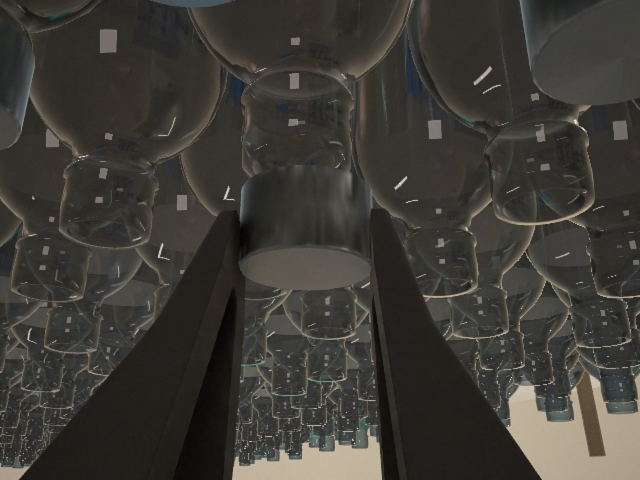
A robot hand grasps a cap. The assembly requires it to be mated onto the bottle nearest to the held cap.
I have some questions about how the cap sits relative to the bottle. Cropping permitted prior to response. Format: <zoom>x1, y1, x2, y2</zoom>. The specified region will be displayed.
<zoom>200, 60, 470, 330</zoom>
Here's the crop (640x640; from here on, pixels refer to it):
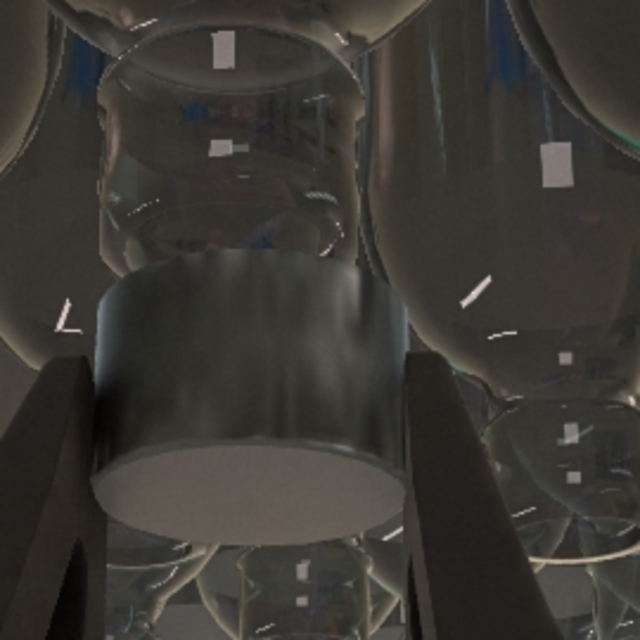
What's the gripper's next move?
Shift the cap 2.3 mm left and 4.5 mm away from the camera. Then guide it straight on.
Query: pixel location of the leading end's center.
(253, 321)
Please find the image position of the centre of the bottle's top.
(229, 256)
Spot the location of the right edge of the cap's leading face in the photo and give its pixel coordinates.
(407, 324)
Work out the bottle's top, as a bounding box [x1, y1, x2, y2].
[100, 189, 356, 314]
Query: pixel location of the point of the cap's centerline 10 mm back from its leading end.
(252, 424)
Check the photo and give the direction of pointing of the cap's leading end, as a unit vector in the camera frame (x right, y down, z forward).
[0.00, -0.93, 0.37]
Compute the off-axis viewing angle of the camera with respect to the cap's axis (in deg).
65
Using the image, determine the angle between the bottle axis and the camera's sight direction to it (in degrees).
61
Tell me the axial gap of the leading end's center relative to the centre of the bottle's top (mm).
9.1
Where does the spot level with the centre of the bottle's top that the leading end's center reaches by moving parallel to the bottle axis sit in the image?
(253, 233)
